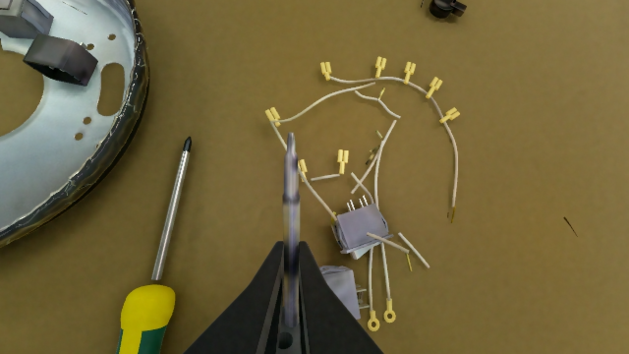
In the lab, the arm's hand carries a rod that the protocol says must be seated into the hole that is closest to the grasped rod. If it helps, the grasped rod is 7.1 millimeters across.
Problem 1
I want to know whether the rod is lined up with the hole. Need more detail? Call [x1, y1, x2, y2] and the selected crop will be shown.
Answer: [240, 234, 360, 354]
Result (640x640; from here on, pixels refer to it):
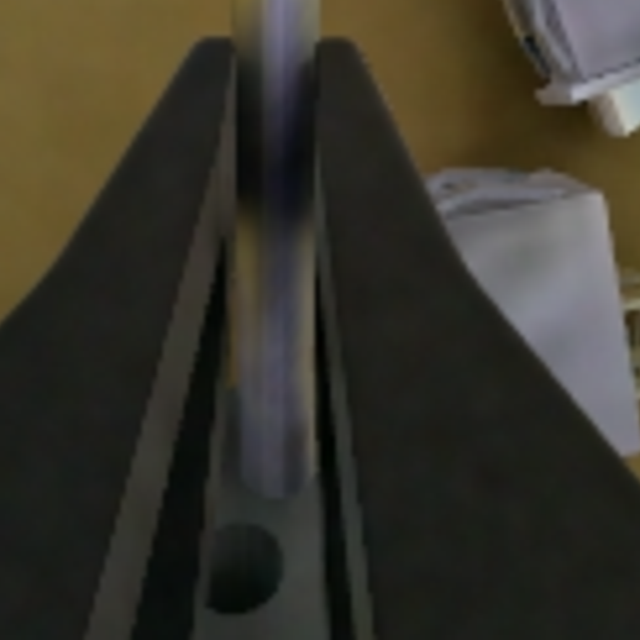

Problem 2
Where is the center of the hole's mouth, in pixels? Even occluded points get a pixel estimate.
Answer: [237, 566]

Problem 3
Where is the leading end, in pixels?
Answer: [278, 470]

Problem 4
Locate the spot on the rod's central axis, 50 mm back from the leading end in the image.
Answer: [276, 10]

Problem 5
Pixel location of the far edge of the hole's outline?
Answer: [238, 521]

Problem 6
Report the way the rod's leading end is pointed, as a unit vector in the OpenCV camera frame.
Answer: [-0.03, 0.94, 0.34]

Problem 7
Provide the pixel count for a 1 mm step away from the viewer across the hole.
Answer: 11.3

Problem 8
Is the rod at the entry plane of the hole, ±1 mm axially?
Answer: Yes

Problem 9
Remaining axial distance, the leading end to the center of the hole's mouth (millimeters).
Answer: 0.4 mm

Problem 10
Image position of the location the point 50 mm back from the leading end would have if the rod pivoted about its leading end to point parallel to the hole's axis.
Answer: [285, 12]

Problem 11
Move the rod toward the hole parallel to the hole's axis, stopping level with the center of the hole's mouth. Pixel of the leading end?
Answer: [278, 474]

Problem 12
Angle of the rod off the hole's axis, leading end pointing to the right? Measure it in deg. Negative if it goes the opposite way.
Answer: 1

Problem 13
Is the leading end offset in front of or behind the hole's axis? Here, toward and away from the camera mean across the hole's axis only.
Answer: Behind
